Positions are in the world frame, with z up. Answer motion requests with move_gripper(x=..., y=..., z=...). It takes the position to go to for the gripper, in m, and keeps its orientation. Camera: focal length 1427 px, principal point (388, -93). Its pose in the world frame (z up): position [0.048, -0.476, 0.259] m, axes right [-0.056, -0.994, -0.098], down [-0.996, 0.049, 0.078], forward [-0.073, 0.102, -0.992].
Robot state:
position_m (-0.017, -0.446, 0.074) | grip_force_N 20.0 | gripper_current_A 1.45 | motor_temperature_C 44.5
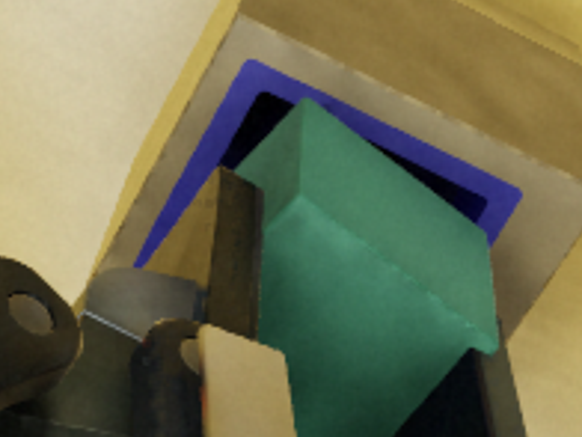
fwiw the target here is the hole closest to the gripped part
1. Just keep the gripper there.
move_gripper(x=-0.017, y=-0.446, z=0.074)
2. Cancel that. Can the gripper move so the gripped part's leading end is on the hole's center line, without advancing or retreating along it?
move_gripper(x=-0.019, y=-0.445, z=0.074)
